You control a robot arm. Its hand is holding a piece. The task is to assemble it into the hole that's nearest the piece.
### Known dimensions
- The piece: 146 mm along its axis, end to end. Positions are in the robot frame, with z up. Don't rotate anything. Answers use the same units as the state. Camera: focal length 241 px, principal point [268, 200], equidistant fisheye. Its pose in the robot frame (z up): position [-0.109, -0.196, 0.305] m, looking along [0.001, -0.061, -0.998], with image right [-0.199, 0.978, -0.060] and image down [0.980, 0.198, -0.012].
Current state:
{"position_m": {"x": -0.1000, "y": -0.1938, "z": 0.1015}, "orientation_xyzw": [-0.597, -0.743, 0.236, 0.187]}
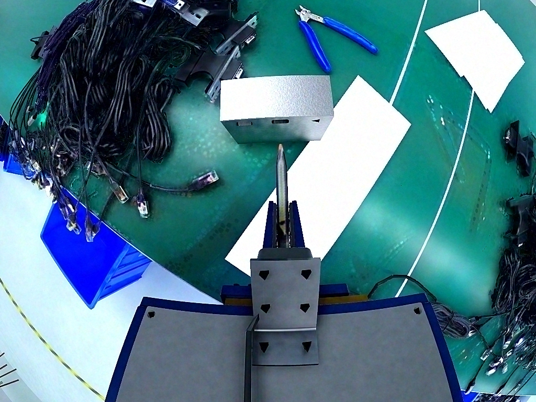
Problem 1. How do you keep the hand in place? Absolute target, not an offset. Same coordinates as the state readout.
{"x": -0.1000, "y": -0.1938, "z": 0.1015}
